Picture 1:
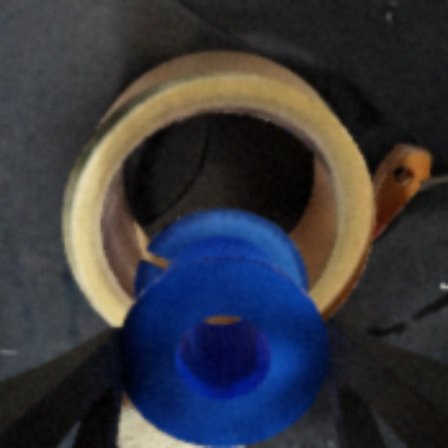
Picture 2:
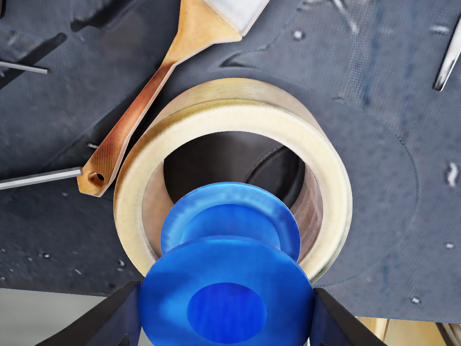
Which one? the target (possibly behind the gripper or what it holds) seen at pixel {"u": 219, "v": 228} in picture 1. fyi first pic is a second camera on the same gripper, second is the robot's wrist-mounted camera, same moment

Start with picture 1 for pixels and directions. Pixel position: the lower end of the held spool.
(221, 289)

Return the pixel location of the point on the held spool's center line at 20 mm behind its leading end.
(222, 326)

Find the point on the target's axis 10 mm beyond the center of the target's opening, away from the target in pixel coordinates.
(219, 241)

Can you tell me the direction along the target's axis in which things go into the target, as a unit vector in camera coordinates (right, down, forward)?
[-0.04, -0.28, 0.96]

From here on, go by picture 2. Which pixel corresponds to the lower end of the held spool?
(230, 244)

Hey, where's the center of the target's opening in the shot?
(232, 218)

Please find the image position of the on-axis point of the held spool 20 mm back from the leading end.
(228, 281)

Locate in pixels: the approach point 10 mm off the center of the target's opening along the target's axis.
(232, 231)

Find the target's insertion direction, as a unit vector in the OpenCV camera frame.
[0.02, -0.39, 0.92]

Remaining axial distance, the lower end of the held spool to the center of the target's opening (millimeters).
29.0 mm

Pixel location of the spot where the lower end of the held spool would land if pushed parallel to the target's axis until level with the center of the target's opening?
(232, 206)

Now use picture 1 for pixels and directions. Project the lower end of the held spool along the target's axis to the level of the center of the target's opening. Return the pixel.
(220, 245)

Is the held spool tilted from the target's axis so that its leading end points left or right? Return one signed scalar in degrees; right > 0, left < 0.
0

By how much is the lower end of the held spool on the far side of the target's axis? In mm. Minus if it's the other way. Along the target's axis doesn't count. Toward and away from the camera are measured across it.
6.2

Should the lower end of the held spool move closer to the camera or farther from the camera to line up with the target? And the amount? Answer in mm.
6.2 mm closer

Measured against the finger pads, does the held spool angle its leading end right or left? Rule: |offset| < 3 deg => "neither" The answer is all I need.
neither
